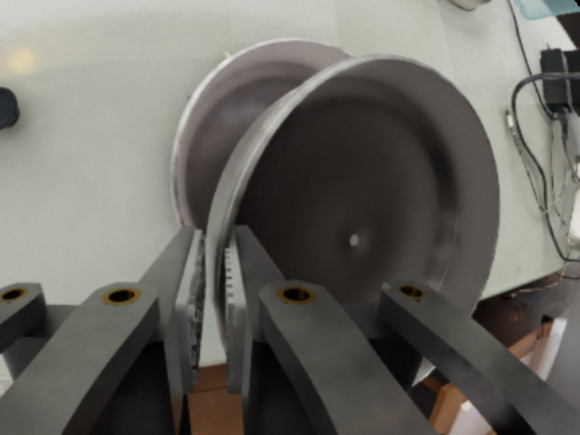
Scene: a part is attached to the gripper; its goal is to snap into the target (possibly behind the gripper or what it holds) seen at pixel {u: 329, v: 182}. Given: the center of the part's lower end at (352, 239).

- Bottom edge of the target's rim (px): (309, 324)
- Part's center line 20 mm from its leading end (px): (379, 251)
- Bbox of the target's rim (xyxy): [178, 42, 423, 324]
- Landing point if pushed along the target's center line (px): (336, 234)
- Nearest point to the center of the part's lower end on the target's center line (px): (345, 182)
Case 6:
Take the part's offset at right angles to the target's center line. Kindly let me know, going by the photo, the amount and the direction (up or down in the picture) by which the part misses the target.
Down, 26.2 mm
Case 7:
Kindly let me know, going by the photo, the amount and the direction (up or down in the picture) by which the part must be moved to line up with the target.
Up, 26.2 mm
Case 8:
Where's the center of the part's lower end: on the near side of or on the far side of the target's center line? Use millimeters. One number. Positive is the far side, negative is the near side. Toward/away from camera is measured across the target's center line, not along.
7.7
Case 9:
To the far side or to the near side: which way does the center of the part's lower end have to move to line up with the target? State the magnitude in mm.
7.7 mm to the near side
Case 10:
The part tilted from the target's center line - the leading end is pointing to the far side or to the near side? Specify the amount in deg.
2° to the near side
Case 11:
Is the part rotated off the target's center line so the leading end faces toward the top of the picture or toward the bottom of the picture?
Up
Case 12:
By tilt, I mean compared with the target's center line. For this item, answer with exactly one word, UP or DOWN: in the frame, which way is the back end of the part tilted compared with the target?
DOWN
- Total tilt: 6°
